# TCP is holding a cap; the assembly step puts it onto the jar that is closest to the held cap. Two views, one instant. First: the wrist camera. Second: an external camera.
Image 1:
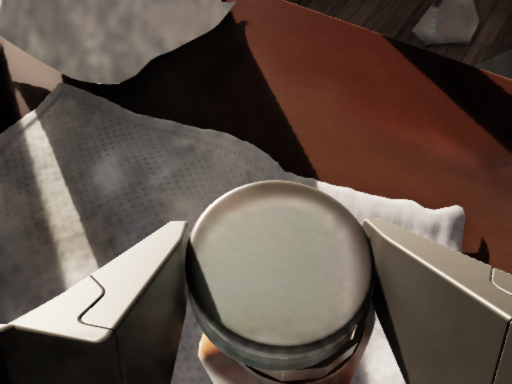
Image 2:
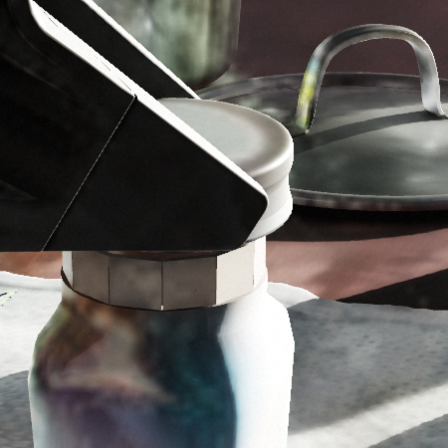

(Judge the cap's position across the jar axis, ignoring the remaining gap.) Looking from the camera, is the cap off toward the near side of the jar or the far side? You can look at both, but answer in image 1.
Far side
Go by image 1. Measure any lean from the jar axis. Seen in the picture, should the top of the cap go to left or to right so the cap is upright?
left
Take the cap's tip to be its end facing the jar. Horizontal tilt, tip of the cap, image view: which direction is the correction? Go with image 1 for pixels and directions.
Right
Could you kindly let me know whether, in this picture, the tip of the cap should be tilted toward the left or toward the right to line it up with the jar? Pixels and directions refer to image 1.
The tip should be tilted toward the right.
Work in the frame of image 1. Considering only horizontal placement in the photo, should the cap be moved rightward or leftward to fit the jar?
It should be moved rightward.
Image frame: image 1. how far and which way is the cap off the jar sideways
4.5 mm left
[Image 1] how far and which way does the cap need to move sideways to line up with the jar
4.5 mm right
